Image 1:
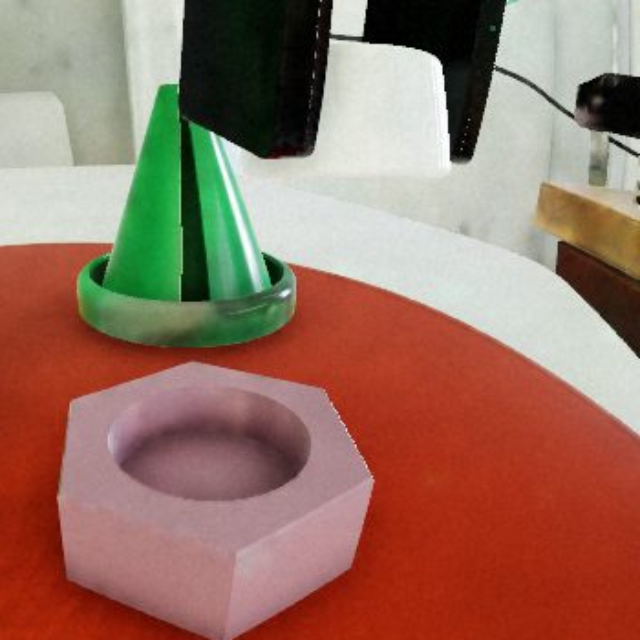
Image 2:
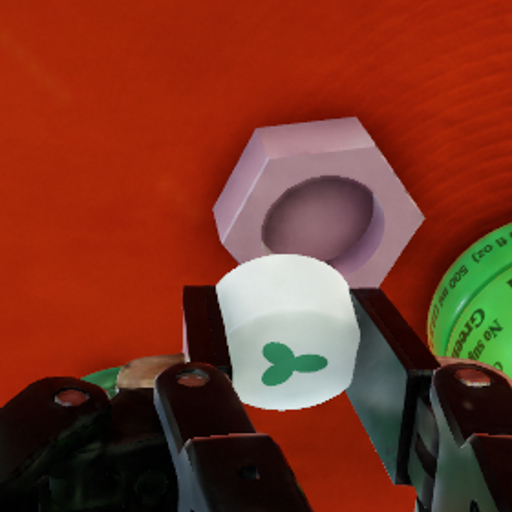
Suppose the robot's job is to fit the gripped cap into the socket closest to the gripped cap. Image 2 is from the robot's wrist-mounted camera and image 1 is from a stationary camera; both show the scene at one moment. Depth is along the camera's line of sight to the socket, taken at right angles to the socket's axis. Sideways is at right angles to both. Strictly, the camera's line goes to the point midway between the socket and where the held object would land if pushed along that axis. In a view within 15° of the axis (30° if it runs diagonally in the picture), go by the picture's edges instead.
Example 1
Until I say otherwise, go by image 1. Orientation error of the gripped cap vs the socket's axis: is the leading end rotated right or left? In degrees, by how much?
4 degrees right

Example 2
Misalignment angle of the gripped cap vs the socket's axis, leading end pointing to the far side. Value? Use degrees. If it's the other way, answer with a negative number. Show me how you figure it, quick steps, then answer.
If it were straight, the gripped cap would be seen about 81° from end-on
It's seen about 89° from end-on
Its rear end leans 89 - 81 = 8° to the far side, so its leading end points to the near side
=> -8

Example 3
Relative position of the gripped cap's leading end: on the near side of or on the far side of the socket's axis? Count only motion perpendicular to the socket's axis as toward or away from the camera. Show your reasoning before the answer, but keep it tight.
Image 1: leading end at [345, 175], socket at [210, 435]
Image 2: leading end at [278, 305], socket at [322, 231]
Let g be the gap along the axis, d the offset away from image 1's camera, and s the offset to the right in image 1
s ≈ 18.1 mm
In image 1 it looks 36.3 mm out along the axis: 0.83 g + 0.55 d - 0.06 s = 36.3
In image 2 it looks -15.0 mm across the axis (right is positive): -0.91 d - 0.41 s = -15.0
Solving: g = 39.5 mm, d = 8.3 mm
=> far side

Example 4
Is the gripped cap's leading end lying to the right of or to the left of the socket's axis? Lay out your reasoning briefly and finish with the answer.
Leading end at [345, 175], socket at [210, 435]
Gap along the axis ≈ 39.5 mm
Pushed straight in, it lands at [323, 418]
Its miss has a component of 111.1 px right
Scale that way ≈ 6.13 px/mm
Offset = 111.1 / 6.13 = 18.1 mm
=> right
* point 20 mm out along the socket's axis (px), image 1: [214, 316]
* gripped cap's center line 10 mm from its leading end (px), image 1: [340, 105]
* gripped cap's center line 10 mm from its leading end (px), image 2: [284, 340]
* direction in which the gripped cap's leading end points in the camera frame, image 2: [0.01, -0.60, 0.80]
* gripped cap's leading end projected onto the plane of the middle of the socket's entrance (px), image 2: [249, 215]
